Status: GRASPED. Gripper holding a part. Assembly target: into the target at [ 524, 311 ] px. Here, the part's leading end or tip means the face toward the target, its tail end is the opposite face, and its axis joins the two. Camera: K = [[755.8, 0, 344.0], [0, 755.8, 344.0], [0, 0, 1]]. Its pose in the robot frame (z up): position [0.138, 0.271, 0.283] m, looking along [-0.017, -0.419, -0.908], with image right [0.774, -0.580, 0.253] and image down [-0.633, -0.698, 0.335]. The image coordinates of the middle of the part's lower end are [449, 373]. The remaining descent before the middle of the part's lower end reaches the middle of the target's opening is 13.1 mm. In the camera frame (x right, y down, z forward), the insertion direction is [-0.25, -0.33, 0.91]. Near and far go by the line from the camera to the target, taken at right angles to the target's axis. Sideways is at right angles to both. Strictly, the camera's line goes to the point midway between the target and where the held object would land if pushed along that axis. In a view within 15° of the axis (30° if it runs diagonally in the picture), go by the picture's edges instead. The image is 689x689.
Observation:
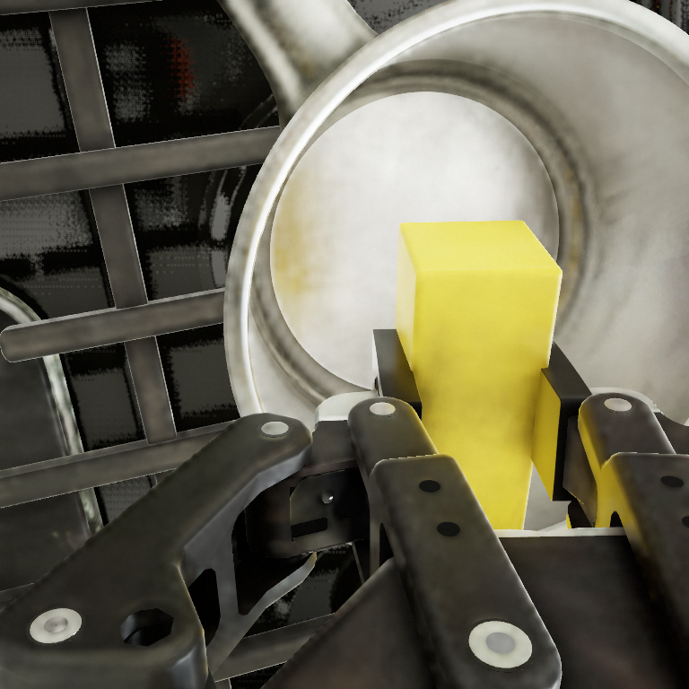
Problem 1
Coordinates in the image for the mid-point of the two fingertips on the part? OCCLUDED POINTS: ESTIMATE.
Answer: [456, 368]

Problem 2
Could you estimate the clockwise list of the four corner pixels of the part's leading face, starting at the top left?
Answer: [398, 220], [524, 218], [490, 497], [387, 500]

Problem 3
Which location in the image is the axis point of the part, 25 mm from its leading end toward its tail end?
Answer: [470, 435]

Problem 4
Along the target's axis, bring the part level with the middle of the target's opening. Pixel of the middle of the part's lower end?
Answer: [429, 354]

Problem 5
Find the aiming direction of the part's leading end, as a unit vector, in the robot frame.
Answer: [0.25, 0.01, -0.97]

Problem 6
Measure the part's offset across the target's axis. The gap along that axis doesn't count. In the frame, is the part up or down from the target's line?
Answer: It's down from the line in the frame.

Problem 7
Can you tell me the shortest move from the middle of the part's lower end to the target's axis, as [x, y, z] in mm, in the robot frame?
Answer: [26.2, -7.8, 0.0]

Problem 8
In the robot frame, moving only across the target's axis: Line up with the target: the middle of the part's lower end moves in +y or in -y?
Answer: -y

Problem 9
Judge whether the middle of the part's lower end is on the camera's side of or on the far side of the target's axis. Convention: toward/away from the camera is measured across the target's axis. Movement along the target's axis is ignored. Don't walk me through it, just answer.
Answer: Camera's side

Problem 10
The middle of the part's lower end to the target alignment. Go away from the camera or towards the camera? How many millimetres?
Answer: Away, 13.9 mm

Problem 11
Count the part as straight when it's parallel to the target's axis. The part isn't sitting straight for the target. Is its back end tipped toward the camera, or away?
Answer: Toward

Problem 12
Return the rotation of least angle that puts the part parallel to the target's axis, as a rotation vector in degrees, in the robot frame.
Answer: [0, 14, 0]

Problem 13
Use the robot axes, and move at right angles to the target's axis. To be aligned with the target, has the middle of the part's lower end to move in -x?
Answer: No

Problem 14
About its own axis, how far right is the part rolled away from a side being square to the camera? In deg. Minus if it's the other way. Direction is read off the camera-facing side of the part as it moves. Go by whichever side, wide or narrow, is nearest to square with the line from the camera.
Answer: 20
